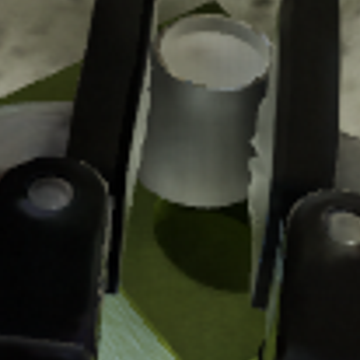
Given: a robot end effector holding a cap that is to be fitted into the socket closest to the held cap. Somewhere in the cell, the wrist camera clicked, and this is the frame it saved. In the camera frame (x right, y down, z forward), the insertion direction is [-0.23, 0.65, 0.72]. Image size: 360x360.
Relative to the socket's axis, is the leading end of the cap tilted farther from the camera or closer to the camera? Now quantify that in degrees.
7° closer
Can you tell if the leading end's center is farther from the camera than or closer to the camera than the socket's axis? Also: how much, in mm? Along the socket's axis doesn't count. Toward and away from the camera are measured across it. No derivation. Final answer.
0.5 mm farther
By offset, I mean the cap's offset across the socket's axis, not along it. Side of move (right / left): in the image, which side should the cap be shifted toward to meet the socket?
Right
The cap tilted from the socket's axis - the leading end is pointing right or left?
right
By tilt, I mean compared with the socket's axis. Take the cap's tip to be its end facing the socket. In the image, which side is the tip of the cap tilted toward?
Right
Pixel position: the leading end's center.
[198, 161]
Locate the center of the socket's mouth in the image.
[227, 227]
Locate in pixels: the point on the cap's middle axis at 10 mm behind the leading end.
[206, 101]
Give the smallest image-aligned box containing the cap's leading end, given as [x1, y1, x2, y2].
[127, 115, 269, 210]
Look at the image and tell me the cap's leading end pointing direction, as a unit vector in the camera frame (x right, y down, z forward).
[-0.10, 0.78, 0.61]
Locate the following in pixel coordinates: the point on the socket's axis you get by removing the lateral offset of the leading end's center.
[246, 183]
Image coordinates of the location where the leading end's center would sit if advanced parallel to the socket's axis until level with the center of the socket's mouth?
[182, 205]
